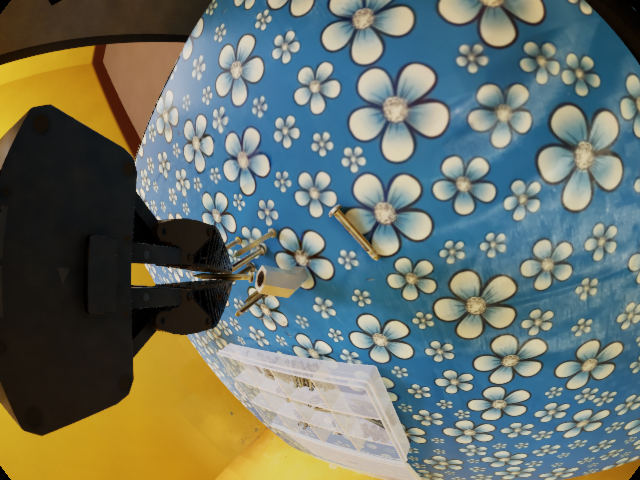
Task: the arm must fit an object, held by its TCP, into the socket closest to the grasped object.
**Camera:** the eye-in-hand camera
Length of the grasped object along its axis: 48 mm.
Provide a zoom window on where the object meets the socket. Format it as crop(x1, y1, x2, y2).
crop(190, 250, 290, 350)
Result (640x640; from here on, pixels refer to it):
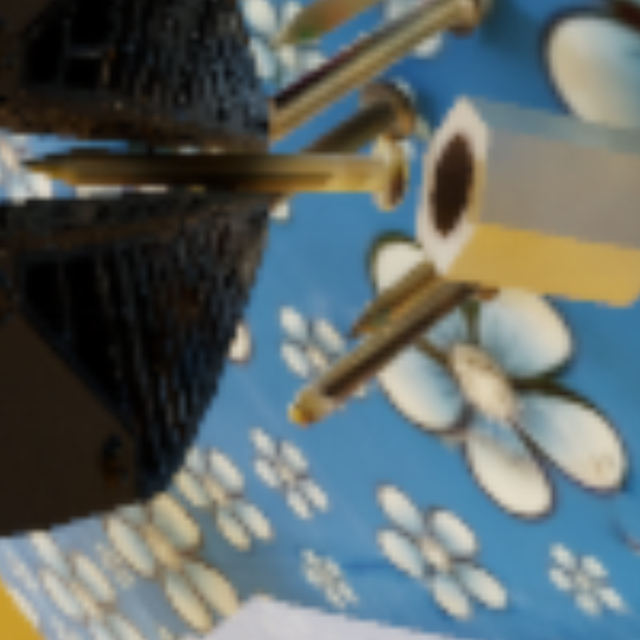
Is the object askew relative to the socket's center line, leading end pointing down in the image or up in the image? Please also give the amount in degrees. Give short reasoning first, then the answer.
Leading end at (403, 174)
30 mm back along its center line: (169, 169)
If it were straight, that would be at (173, 128)
The difference has a component of 41.2 px down in the image
At about 8.43 px/mm, that's 41.2 / 8.43 = 4.9 mm
Its tail end leans asin(4.9 / 30) = 9° that way, so its leading end points up in the image
Final answer: up, 9 deg
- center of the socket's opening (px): (451, 185)
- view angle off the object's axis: 70 deg
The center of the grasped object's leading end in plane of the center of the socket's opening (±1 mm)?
no
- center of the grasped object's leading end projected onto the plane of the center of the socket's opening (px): (460, 184)
